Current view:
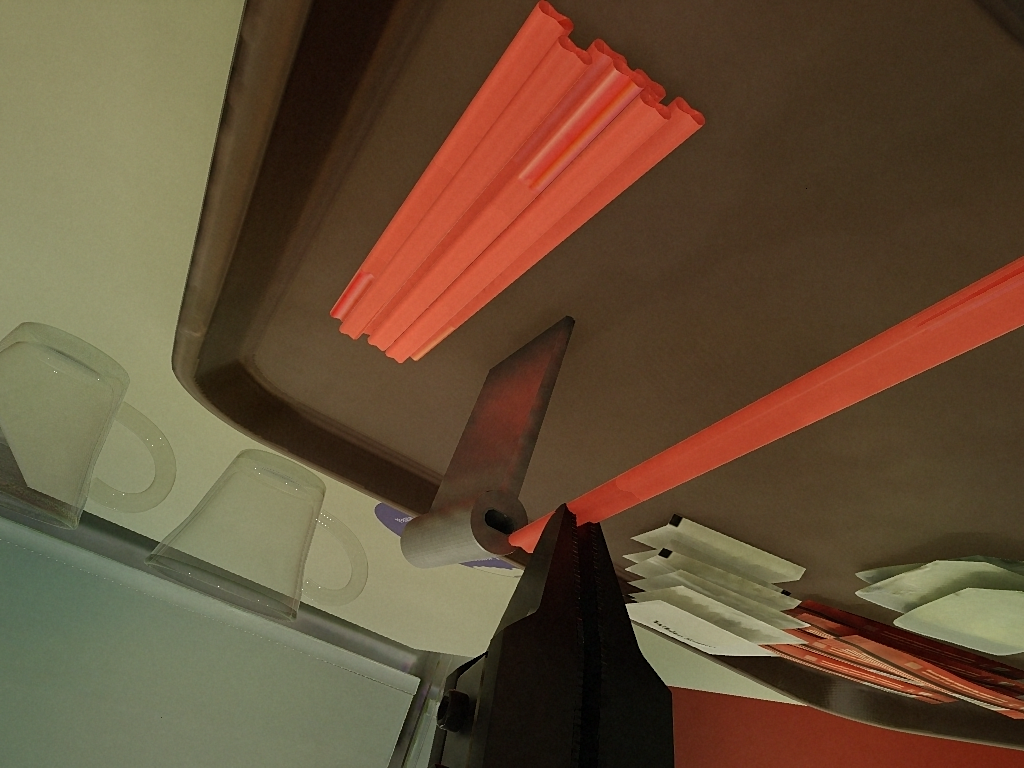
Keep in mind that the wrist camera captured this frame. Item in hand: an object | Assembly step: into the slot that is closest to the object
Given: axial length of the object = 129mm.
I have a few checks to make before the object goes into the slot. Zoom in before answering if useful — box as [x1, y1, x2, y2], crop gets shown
[440, 500, 550, 610]
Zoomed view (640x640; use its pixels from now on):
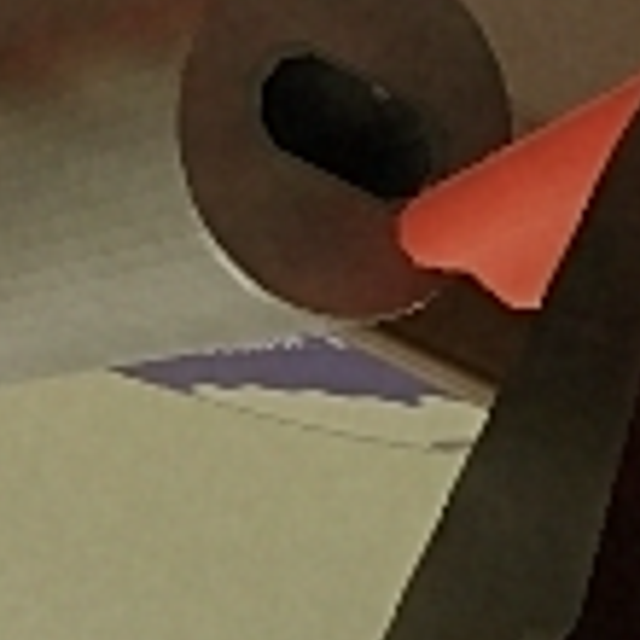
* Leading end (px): (476, 252)
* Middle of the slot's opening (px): (348, 127)
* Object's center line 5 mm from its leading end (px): (535, 222)
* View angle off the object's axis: 29 degrees
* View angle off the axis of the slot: 27 degrees
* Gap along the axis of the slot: 2.0 mm
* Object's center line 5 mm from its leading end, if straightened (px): (540, 239)
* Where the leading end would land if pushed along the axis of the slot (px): (451, 256)
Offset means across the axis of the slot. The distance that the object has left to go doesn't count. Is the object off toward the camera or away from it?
away
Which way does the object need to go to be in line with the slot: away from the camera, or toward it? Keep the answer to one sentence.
It needs to go toward the camera.
